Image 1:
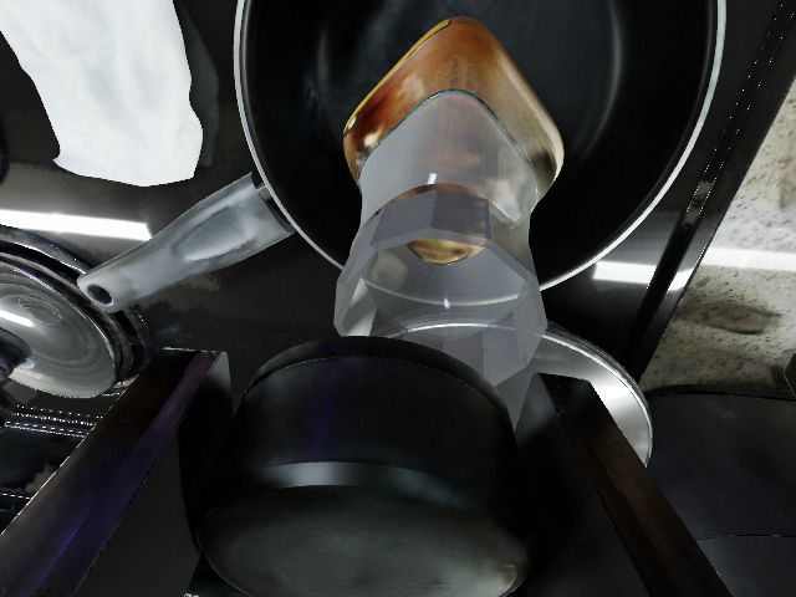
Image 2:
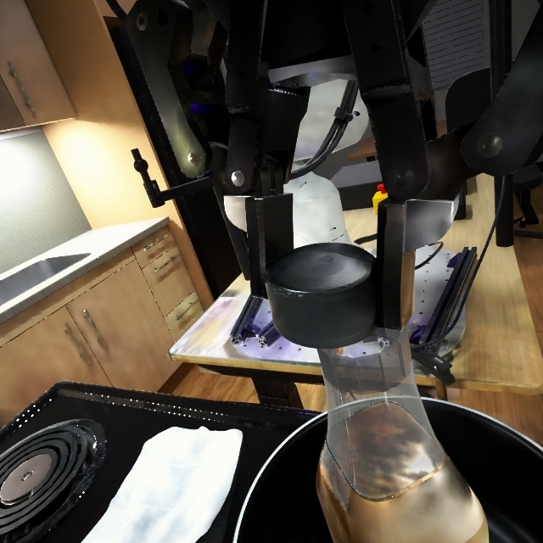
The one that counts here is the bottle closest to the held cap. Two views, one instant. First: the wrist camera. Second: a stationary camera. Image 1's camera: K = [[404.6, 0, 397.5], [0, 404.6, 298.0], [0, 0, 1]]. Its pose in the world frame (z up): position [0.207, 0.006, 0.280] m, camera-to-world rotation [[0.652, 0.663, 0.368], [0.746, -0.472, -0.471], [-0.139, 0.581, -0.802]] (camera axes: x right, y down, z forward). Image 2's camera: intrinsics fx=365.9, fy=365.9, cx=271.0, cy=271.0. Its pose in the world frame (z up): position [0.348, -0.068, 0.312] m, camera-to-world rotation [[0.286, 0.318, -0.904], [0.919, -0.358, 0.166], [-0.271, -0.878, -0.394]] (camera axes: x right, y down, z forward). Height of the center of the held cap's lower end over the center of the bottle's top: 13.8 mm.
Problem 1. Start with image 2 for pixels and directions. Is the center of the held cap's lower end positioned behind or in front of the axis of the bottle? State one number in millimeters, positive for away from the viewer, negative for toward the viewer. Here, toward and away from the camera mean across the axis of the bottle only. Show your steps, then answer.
Image 2: leading end at (326, 313), bottle at (358, 329)
Image 1: leading end at (379, 426), bottle at (435, 324)
Let g be the gap along the axis, d the offset away from image 2's camera, and s the offset to the right in image 2
s ≈ -10.0 mm
In image 2 it looks 7.4 mm out along the axis: 0.82 g + 0.58 d + 0.02 s = 7.4
In image 1 it looks 16.2 mm out along the axis: 0.64 g - 0.71 d - 0.29 s = 16.2
Solving: g = 13.8 mm, d = -6.3 mm
Answer: -6.3
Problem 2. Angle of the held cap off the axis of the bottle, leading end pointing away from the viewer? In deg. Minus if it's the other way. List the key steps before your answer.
If it were straight, the held cap would be seen about 58° from end-on
It's seen about 56° from end-on
Its tail end leans 58 - 56 = 2° toward the viewer, so its leading end points away from the viewer
Answer: 2
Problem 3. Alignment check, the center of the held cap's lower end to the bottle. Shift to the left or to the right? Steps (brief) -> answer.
Leading end at (326, 313), bottle at (358, 329)
Gap along the axis ≈ 13.8 mm
Pushed straight on, it lands at (334, 344)
Its miss has a component of 27.1 px to the left
Scale that way ≈ 2.71 px/mm
Offset = 27.1 / 2.71 = 10.0 mm
Answer: right
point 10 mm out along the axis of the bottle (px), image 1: (431, 369)
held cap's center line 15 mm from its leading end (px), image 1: (371, 530)
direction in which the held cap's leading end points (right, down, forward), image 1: [0.03, -0.58, 0.81]
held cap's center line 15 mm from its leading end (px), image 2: (321, 276)
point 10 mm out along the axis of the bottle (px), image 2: (353, 307)
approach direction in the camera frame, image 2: [0.27, 0.88, 0.39]
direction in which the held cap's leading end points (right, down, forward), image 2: [0.17, 0.88, 0.44]
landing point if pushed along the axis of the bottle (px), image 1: (393, 362)
